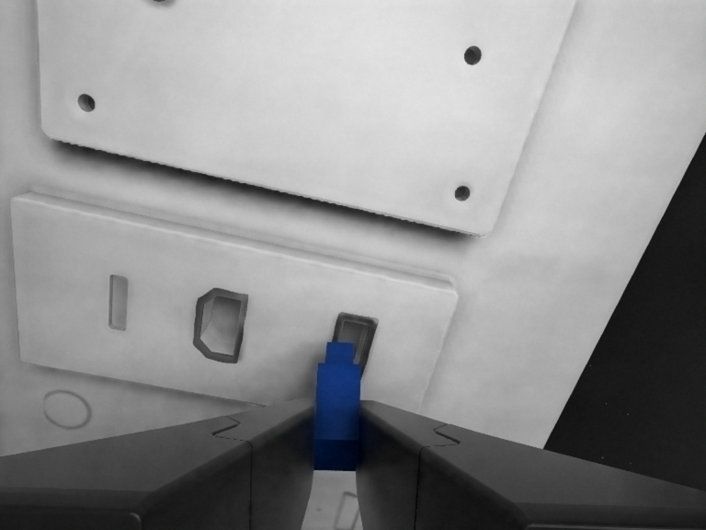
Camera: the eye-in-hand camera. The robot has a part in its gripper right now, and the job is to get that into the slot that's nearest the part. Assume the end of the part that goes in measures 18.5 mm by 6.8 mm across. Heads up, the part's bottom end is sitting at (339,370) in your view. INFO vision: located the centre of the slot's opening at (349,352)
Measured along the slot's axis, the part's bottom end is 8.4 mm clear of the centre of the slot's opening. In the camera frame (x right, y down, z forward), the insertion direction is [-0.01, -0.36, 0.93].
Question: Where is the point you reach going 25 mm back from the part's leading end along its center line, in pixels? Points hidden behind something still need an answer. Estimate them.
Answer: (335,451)

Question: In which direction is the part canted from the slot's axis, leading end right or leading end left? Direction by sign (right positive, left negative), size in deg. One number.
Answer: 0

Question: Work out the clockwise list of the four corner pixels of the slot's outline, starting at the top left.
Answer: (344,320), (370,325), (354,382), (329,377)

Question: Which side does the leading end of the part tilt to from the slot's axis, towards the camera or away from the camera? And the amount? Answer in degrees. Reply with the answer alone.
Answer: Towards, 7 degrees

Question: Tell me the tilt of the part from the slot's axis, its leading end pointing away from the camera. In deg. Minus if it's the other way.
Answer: -7

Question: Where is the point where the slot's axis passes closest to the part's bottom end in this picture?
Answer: (349,369)

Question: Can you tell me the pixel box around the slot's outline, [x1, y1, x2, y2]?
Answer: [329, 320, 370, 382]

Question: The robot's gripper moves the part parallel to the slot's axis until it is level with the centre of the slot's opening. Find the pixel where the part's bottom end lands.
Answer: (339,352)

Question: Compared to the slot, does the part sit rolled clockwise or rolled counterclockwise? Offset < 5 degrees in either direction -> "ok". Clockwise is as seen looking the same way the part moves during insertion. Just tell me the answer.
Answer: Counterclockwise

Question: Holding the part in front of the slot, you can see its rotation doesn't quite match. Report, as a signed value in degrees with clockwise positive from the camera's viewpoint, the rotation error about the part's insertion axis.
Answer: -11 degrees

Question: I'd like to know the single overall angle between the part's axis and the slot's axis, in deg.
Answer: 7 degrees
